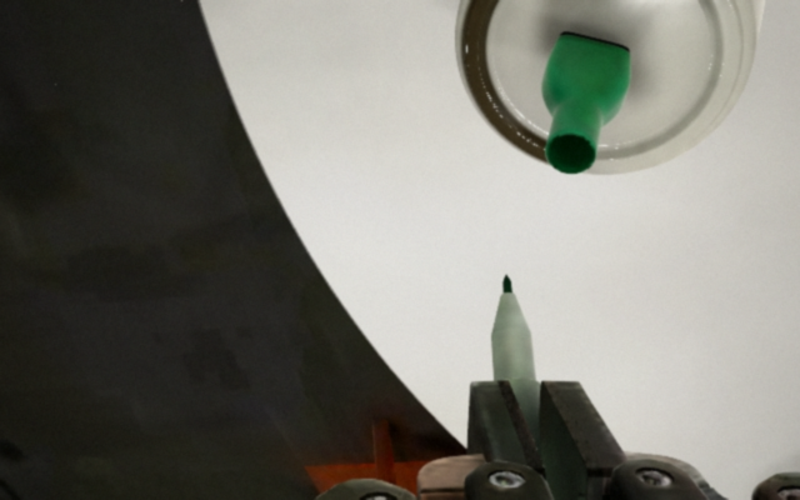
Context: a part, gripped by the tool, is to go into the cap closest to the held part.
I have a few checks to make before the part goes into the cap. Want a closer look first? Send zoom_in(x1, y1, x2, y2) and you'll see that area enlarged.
zoom_in(310, 80, 670, 440)
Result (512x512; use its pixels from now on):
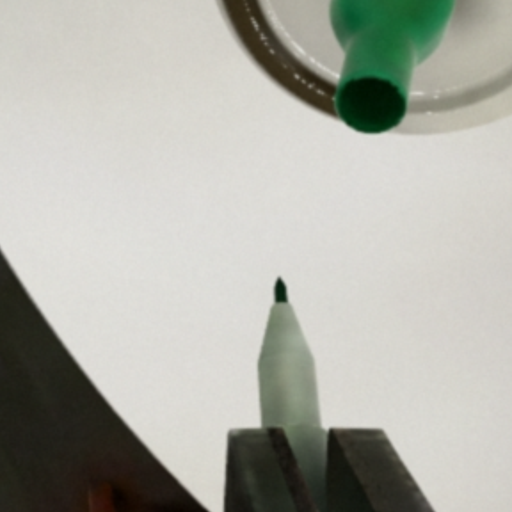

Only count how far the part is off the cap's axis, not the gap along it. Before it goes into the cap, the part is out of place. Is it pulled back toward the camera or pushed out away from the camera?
Pushed out

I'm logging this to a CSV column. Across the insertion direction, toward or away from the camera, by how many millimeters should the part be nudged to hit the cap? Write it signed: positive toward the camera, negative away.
20.9

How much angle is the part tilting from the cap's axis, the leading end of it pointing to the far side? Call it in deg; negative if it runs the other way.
-24

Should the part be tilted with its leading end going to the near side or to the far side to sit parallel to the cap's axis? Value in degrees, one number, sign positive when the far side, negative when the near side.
24

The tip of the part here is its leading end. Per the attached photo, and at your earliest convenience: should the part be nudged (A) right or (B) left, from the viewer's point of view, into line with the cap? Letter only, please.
A

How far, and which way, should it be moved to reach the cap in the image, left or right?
7.3 mm right

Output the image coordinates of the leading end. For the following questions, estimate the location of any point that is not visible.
[279, 274]

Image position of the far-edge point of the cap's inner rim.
[363, 130]

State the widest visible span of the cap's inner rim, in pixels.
64 px

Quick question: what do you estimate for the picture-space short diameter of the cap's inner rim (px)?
53 px

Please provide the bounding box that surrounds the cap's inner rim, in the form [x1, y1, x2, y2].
[338, 77, 402, 131]

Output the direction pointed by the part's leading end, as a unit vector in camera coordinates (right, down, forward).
[-0.02, -0.89, 0.45]

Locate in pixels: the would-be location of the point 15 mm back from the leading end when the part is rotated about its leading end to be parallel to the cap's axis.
[261, 342]

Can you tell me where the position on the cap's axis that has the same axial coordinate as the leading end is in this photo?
[355, 174]

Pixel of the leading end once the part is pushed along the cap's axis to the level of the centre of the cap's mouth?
[297, 203]
